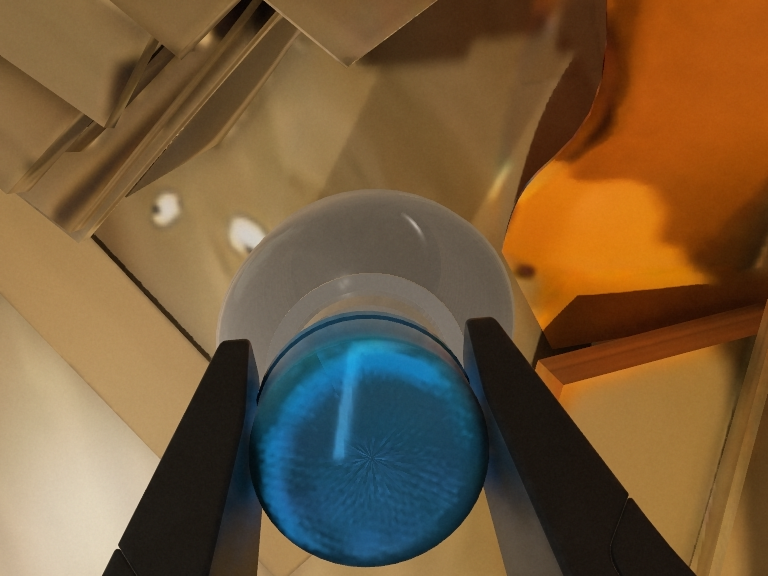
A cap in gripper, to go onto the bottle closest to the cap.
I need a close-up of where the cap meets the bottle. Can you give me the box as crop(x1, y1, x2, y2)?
crop(170, 210, 520, 560)
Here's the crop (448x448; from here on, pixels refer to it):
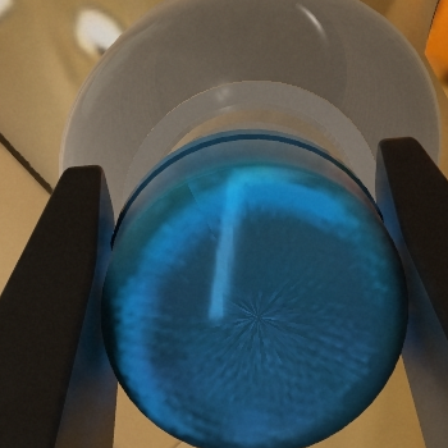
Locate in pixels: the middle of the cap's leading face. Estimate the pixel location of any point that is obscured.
(250, 267)
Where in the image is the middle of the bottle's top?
(251, 227)
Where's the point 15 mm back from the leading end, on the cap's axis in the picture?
(258, 313)
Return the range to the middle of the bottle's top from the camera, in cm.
13.4 cm
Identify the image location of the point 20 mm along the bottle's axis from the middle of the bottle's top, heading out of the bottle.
(260, 281)
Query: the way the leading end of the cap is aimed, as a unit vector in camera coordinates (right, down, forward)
[-0.07, -0.16, 0.98]
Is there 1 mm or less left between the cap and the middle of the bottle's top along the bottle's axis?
no
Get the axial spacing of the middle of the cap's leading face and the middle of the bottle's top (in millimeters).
8 mm
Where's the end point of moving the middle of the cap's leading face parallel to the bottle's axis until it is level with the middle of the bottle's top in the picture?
(247, 247)
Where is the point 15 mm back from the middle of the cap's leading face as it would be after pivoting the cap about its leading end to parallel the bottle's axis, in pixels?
(257, 313)
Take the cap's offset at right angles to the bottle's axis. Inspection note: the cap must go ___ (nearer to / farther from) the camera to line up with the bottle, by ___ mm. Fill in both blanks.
Nearer to, 2 mm
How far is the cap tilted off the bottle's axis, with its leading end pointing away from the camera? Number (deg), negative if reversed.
0
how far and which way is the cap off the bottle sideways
1 mm left
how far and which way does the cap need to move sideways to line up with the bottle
1 mm right
